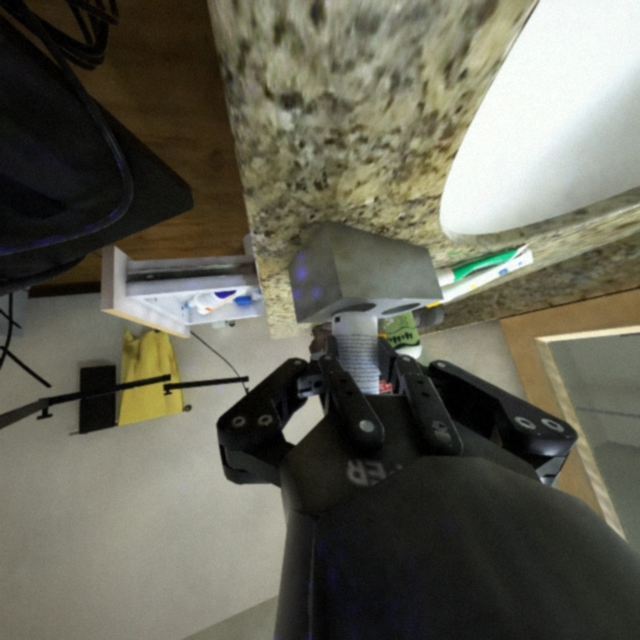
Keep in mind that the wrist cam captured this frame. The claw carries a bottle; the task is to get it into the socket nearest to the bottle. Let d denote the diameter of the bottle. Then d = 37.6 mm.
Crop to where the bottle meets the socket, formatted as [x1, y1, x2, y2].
[280, 270, 390, 380]
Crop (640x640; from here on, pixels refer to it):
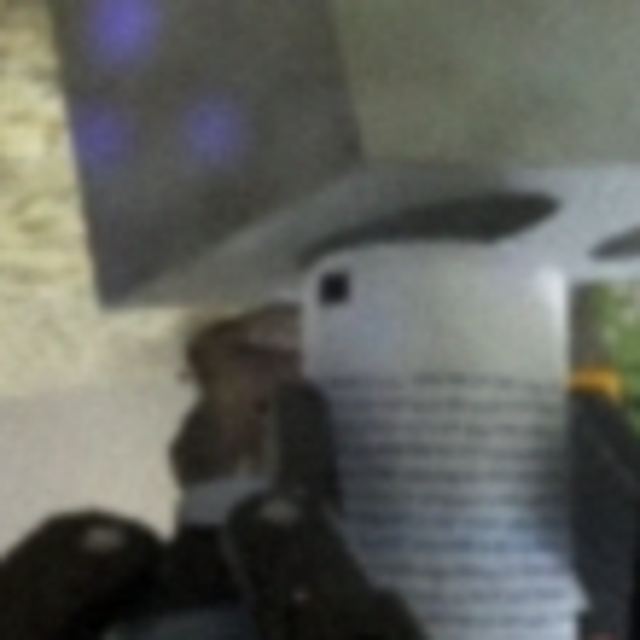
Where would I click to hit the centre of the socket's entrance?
[425, 237]
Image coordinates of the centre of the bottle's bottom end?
[432, 262]
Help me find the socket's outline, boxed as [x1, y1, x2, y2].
[294, 192, 560, 273]
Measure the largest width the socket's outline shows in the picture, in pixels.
273
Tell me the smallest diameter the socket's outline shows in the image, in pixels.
55
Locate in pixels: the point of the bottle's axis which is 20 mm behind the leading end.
[433, 398]
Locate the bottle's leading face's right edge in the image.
[556, 260]
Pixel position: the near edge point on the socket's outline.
[418, 207]
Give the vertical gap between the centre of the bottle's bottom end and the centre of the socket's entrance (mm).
4.6
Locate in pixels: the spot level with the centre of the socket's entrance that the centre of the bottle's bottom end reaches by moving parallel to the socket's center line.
[425, 233]
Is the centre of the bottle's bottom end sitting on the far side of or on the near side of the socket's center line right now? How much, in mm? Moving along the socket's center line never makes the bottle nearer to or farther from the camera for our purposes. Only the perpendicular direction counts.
Can't tell exactly from this view: somewhere between 9.0 mm to the near side and 9.0 mm to the far side. A closer look or another angle would help.
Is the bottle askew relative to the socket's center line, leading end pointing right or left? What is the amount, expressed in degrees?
12° right
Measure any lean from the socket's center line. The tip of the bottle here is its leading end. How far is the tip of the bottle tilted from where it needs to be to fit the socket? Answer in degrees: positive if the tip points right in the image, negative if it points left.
+12°
